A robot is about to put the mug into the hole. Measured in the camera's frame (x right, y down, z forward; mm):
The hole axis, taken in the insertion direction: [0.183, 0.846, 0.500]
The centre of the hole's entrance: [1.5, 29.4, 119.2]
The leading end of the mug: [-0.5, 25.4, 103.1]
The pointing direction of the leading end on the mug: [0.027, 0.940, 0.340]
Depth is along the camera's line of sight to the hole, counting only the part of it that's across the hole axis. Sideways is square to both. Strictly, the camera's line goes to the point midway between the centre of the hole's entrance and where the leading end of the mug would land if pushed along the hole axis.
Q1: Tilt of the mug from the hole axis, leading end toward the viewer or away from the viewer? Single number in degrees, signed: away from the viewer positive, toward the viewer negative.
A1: -9

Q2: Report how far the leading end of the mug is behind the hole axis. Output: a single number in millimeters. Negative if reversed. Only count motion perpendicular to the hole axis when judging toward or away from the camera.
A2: -11.7

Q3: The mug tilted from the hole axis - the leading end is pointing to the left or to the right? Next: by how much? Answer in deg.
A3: 11° left
